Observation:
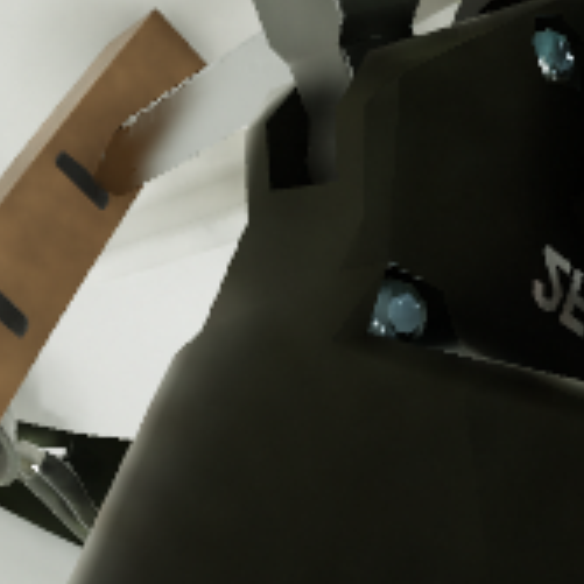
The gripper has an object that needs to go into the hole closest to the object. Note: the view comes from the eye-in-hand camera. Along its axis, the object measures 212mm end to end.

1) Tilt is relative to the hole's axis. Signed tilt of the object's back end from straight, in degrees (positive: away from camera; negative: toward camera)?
+4°
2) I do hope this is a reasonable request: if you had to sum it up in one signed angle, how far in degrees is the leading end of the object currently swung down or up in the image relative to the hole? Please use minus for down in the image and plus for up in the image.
-2°
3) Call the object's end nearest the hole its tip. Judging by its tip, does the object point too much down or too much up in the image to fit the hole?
down
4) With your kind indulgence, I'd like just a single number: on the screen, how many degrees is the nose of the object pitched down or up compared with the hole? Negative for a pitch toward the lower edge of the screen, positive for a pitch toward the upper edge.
-2°
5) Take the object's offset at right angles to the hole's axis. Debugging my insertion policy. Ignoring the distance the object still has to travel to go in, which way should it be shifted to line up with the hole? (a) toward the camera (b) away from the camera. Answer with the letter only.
a
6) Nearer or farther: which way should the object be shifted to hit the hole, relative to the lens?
Nearer
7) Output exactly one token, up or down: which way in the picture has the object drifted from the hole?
down
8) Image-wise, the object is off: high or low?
Low
